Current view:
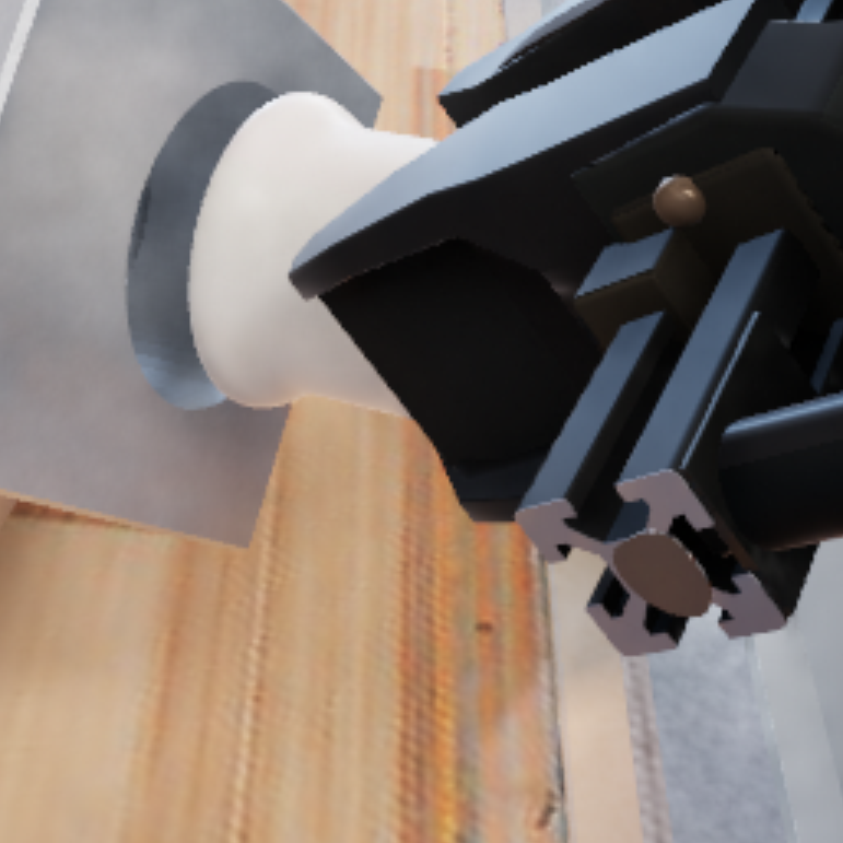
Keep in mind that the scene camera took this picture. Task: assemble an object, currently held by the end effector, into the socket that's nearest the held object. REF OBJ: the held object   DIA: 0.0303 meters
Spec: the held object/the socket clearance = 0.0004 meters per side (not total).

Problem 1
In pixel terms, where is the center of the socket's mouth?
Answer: [225, 246]
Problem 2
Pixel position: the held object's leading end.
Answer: [271, 247]
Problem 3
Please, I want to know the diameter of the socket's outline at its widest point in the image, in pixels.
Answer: 334
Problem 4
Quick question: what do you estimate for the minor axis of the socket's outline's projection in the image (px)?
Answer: 173
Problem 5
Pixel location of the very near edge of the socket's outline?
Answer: [132, 227]
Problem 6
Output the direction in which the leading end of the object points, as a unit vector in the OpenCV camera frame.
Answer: [-0.87, -0.18, 0.45]
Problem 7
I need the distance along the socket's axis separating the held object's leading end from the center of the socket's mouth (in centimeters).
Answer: 0.2
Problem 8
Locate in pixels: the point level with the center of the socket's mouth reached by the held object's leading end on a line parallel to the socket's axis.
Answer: [254, 244]
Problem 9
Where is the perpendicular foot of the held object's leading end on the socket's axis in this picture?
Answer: [243, 250]
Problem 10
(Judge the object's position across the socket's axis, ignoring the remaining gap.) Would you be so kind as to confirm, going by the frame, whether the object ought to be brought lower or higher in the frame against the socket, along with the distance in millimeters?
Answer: Lower, 1 mm
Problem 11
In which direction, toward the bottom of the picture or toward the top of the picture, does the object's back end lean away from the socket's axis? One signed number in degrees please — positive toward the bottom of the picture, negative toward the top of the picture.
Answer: 0
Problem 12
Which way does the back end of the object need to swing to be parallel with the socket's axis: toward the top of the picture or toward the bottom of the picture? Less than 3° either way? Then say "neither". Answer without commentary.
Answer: neither
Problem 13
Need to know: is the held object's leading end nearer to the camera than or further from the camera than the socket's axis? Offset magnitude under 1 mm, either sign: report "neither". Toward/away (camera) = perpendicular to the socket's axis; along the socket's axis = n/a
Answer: Further
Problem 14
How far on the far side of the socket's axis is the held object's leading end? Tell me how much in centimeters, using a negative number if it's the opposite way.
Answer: 0.5
